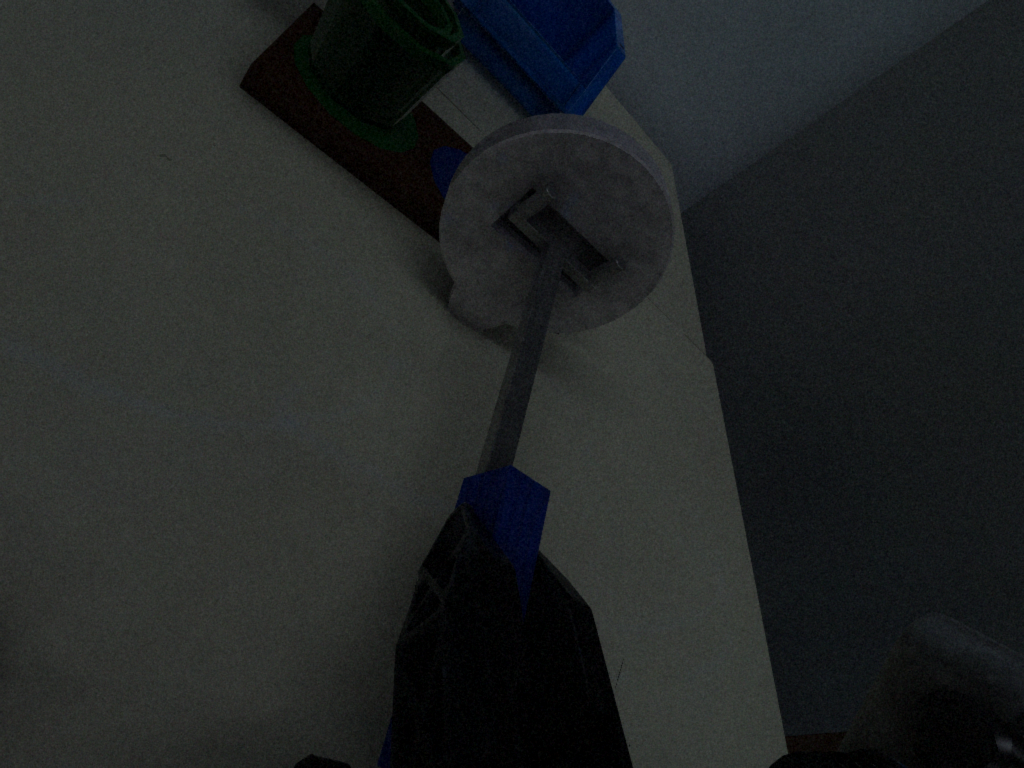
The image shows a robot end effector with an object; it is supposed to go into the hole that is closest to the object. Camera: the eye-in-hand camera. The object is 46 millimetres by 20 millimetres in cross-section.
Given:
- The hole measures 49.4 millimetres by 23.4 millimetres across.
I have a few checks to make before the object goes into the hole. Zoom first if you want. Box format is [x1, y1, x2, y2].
[280, 0, 900, 620]
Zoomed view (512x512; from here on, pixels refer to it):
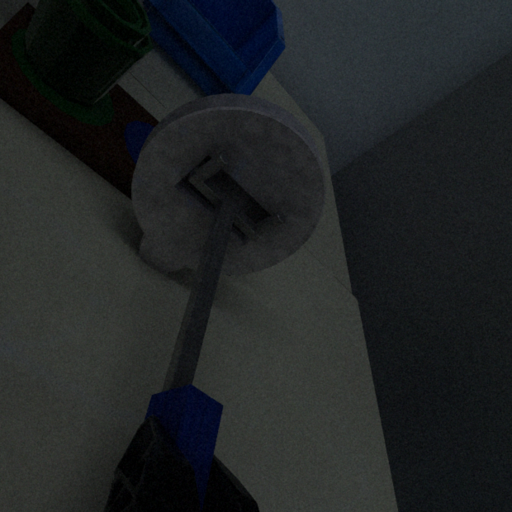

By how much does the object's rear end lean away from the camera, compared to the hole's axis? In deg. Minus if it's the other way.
7

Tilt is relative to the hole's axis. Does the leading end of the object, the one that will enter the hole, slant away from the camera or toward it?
toward

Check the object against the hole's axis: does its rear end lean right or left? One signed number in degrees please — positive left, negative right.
9

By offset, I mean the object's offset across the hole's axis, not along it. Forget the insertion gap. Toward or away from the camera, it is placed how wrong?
Too much toward the camera

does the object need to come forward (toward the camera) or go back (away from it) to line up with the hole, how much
back, 9 mm

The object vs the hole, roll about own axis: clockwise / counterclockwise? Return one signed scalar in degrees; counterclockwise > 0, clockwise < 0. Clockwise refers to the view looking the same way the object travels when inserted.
-1

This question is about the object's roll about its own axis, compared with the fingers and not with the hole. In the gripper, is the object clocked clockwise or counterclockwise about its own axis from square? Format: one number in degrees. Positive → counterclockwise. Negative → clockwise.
0

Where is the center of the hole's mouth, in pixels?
[226, 204]

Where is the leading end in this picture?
[239, 194]

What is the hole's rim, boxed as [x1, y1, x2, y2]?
[173, 154, 277, 246]

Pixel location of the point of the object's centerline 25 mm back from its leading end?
[229, 231]

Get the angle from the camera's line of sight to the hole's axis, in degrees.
33

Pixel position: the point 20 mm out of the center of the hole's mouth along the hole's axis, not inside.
[225, 228]

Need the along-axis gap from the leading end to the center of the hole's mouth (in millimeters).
6

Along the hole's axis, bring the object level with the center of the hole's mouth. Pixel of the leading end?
[239, 188]

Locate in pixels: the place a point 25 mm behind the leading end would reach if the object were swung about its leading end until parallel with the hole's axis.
[238, 226]
